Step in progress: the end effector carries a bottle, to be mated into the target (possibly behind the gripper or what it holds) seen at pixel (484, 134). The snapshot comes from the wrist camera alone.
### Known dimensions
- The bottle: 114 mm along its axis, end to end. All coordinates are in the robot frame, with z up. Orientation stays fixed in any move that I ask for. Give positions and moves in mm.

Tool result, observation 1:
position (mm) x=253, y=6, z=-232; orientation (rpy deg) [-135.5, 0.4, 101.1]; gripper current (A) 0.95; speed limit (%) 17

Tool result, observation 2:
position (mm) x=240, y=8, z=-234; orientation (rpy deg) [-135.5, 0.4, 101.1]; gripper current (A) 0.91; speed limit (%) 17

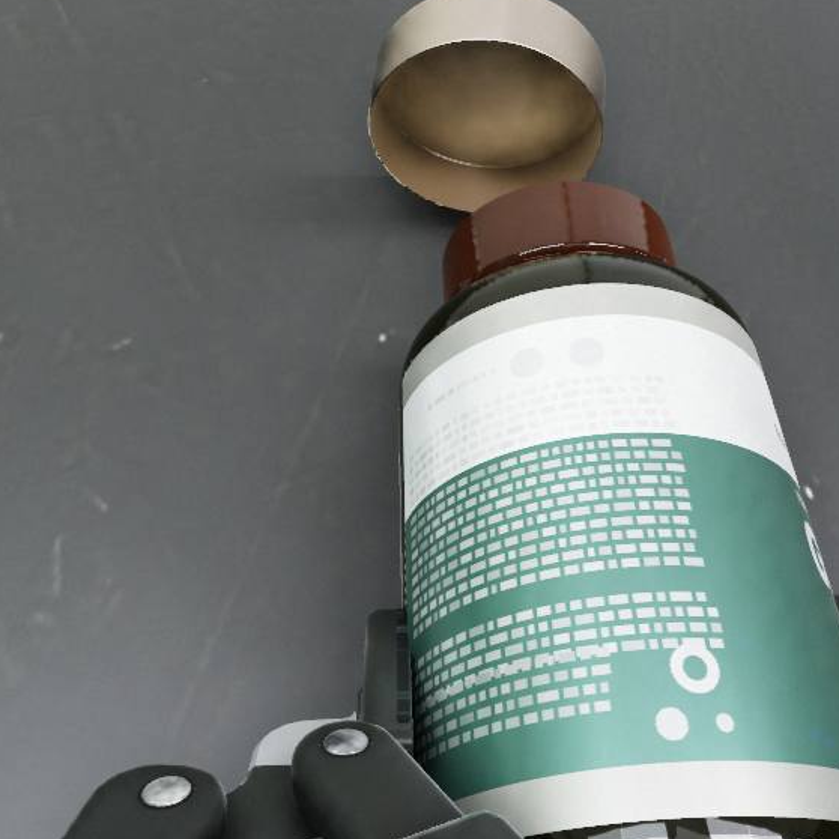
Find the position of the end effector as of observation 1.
x=253, y=6, z=-232
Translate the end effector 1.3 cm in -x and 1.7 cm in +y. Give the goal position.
x=227, y=25, z=-234
